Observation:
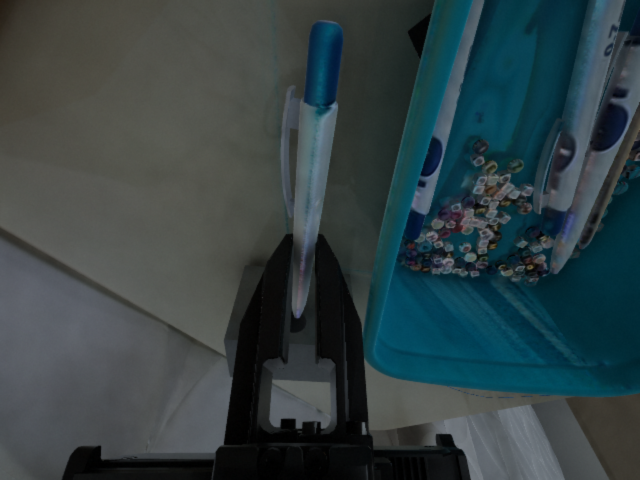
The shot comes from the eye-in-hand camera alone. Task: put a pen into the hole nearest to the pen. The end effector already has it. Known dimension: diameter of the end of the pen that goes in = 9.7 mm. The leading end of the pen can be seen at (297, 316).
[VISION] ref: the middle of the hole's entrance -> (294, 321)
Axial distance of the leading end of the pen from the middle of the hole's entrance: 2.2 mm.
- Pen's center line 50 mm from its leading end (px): (302, 263)
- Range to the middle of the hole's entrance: 17.7 cm
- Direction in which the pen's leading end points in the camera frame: [-0.11, 0.70, 0.71]
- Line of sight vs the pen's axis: 29°
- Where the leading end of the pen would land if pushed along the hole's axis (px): (296, 318)
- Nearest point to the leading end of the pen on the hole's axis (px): (294, 319)
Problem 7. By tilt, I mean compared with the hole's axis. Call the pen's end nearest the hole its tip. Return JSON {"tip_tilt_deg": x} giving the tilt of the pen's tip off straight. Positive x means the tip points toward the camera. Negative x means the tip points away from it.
{"tip_tilt_deg": -6}
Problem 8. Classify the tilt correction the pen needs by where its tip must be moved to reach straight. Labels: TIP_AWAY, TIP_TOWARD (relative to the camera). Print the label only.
TIP_TOWARD
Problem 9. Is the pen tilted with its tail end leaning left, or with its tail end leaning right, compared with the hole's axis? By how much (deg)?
Left, 1°
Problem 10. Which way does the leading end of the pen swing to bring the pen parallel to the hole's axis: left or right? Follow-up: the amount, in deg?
Left, 1°
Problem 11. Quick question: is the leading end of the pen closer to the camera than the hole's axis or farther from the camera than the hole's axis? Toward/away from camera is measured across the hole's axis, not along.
Farther
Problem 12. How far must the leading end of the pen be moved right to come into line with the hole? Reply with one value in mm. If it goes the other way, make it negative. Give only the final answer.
-1.5
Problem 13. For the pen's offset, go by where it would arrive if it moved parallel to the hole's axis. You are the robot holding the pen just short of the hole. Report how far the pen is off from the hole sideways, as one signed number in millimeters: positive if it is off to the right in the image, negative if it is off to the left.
+1.5 mm
